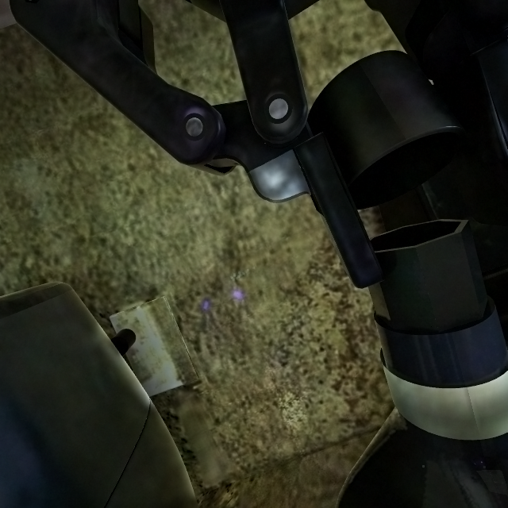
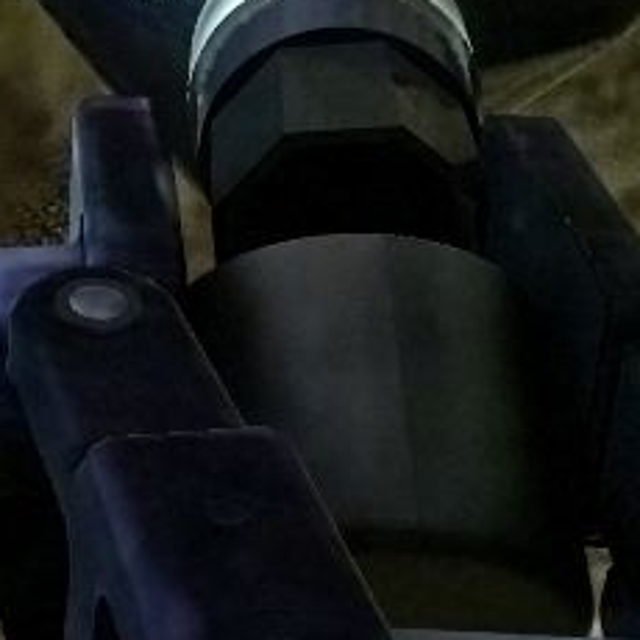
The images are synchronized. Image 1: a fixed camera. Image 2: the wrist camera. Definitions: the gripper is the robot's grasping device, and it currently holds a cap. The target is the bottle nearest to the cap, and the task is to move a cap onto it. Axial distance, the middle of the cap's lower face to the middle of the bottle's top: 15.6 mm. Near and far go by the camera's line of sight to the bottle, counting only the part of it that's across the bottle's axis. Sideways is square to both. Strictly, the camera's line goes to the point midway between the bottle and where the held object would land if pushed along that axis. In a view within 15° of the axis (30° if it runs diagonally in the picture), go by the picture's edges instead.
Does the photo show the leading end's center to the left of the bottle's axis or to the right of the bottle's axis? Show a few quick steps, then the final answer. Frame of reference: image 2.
Leading end at (343,347), bottle at (351,254)
Gap along the axis ≈ 15.6 mm
Pushed straight on, it lands at (333,260)
Its miss has a component of 18.9 px to the left
Scale that way ≈ 11.12 px/mm
Offset = 18.9 / 11.12 = 1.7 mm
Final answer: left
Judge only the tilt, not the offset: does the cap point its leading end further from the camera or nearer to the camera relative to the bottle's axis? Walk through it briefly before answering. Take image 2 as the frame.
If it were straight, the cap would be seen about 30° from end-on
It's seen about 57° from end-on
Its tail end leans 57 - 30 = 27° further from the camera, so its leading end points nearer to the camera
Final answer: nearer
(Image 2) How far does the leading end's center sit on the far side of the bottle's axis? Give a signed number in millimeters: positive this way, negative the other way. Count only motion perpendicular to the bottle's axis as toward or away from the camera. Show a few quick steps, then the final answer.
Image 2: leading end at (343,347), bottle at (351,254)
Image 1: leading end at (397,176), bottle at (408,235)
Let g be the gap along the axis, d the offset away from image 2's camera, and s the offset to the right in image 2
s ≈ -1.7 mm
In image 2 it looks 7.5 mm out along the axis: 0.46 g + 0.89 d + 0.01 s = 7.5
In image 1 it looks 15.4 mm out along the axis: 0.97 g + 0.19 d - 0.11 s = 15.4
Solving: g = 15.6 mm, d = 0.4 mm
Final answer: 0.4
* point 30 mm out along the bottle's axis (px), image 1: (377,123)
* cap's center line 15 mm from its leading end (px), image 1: (372,132)
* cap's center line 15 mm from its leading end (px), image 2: (360,510)
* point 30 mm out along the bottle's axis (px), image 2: (377,436)
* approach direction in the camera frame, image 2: [0.13, -0.35, 0.93]
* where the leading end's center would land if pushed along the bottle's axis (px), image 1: (413,232)
